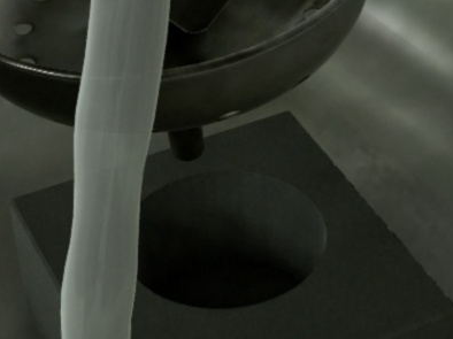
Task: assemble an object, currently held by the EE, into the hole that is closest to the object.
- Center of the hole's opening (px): [224, 235]
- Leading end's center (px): [188, 152]
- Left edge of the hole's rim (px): [121, 243]
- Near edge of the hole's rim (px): [229, 308]
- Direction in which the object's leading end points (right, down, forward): [0.07, 0.74, 0.67]
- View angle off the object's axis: 48°
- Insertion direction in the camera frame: [0.01, 0.78, 0.62]
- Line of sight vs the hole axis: 48°
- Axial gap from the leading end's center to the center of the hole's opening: 18 mm
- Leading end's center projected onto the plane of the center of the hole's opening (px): [193, 222]
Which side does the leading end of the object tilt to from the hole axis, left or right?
Right
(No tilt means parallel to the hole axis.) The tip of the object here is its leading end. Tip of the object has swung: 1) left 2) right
2
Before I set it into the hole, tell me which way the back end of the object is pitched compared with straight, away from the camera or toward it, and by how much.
Toward the camera by 4°
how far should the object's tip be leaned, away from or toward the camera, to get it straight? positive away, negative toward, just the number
-4°
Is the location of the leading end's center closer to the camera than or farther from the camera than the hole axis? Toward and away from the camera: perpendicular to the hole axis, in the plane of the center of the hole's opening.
Farther
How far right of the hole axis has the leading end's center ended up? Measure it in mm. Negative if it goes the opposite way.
-6
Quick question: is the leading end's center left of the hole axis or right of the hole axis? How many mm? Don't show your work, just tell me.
6 mm left
